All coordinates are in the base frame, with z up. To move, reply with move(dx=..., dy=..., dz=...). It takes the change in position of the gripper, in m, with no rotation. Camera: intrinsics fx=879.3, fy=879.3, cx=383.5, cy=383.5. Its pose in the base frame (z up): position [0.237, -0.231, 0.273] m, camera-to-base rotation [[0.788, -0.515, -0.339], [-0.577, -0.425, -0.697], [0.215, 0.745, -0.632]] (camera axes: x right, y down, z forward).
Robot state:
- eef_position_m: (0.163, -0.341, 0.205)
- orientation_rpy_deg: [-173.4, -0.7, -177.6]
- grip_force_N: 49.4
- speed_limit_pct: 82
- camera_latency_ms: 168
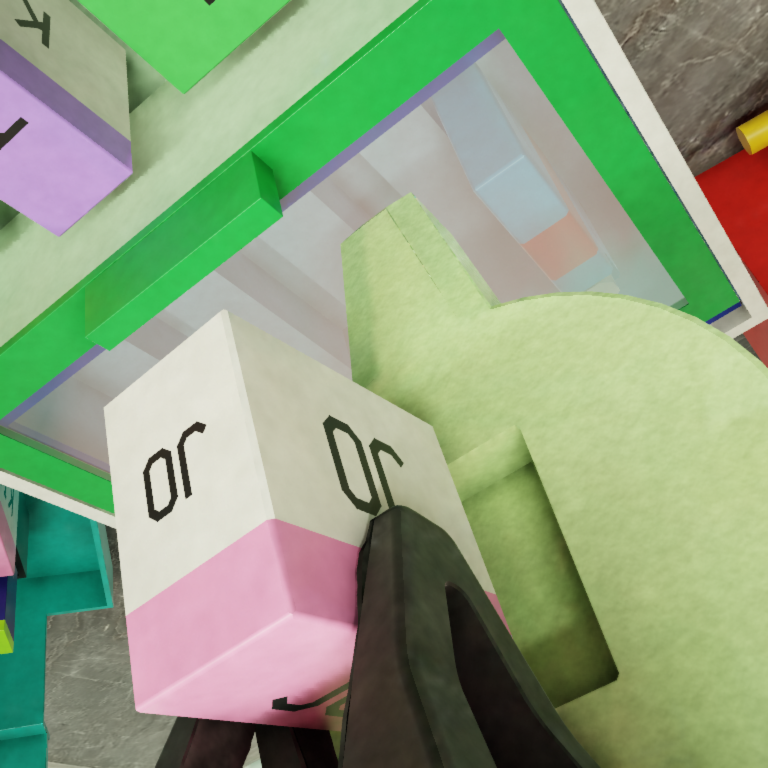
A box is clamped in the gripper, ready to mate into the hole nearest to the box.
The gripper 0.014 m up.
move(dx=0.000, dy=0.000, dz=0.014)
